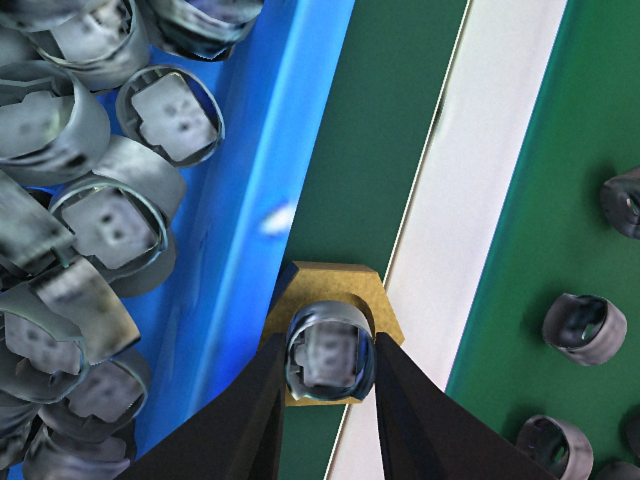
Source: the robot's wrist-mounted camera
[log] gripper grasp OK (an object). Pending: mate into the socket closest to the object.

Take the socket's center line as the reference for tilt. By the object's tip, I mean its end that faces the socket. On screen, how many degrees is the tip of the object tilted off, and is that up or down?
5°, up
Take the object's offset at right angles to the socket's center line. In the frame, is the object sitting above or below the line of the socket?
Above
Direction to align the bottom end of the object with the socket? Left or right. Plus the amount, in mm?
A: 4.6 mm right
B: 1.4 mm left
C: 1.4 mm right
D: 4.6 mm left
A
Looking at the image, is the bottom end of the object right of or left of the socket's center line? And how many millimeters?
left, 4.6 mm
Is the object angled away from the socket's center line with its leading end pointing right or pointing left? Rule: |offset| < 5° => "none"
right
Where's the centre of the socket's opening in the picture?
(332,339)
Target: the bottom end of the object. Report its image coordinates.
(328,343)
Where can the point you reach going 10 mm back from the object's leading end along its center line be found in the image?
(330,361)
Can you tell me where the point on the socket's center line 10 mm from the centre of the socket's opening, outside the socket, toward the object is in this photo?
(341,351)
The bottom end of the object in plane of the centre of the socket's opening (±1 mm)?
no
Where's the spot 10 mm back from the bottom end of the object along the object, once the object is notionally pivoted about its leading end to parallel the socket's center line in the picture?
(337,357)
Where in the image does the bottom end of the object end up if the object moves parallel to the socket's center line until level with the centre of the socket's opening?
(318,330)
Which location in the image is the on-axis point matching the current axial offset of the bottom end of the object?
(342,353)
